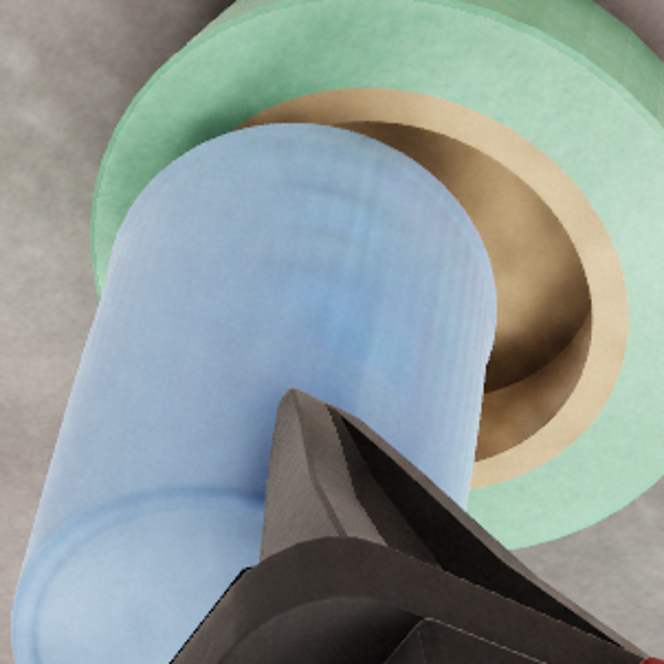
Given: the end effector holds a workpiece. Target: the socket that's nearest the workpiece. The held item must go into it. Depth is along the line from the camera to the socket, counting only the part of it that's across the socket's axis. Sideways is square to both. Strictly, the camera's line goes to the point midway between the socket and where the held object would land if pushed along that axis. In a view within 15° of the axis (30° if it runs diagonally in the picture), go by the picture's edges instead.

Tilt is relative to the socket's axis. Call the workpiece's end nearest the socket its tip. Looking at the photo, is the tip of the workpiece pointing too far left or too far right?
It's pointing too far left.
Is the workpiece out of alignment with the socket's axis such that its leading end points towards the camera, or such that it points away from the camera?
away
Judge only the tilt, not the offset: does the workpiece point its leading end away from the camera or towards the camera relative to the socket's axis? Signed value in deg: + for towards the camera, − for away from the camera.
-11
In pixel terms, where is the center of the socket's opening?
(384, 308)
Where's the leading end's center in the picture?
(298, 309)
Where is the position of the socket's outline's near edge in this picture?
(470, 145)
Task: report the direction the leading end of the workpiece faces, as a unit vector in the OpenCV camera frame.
[0.12, -0.39, 0.91]
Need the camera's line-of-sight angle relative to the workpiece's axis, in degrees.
26°
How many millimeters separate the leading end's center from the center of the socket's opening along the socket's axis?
10.0 mm
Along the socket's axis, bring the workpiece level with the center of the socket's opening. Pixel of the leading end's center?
(311, 286)
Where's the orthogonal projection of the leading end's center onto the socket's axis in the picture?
(373, 332)
